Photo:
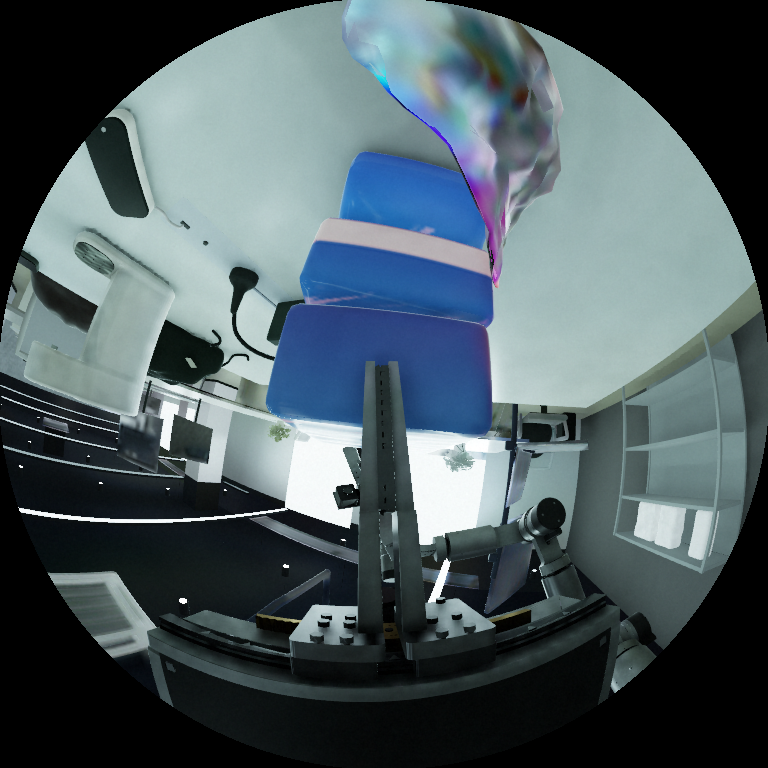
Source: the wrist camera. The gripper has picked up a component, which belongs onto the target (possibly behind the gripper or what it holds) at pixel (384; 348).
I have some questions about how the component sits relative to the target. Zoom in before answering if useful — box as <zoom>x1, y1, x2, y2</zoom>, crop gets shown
<zoom>210, 150, 560, 500</zoom>
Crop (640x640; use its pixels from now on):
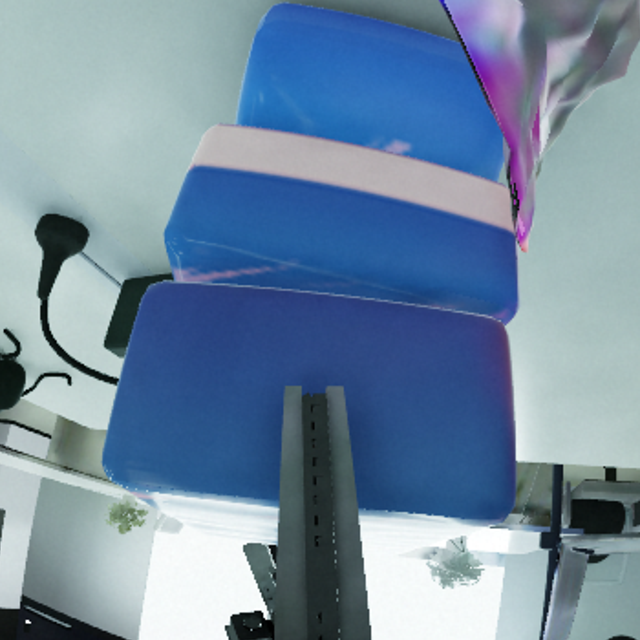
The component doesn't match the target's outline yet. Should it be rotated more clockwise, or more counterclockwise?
It should be rotated more clockwise.
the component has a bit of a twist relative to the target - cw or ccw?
ccw
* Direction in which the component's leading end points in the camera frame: [0.09, -0.95, 0.31]
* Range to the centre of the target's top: 19.1 cm
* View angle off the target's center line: 68°
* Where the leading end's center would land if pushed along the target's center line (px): (320, 363)
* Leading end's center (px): (316, 388)
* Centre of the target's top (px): (319, 363)
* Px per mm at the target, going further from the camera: 1.0
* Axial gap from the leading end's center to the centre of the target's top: 11 mm
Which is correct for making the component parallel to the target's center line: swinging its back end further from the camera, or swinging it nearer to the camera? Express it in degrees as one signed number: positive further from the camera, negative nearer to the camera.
4
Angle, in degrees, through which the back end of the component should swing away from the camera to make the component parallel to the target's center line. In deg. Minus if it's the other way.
4
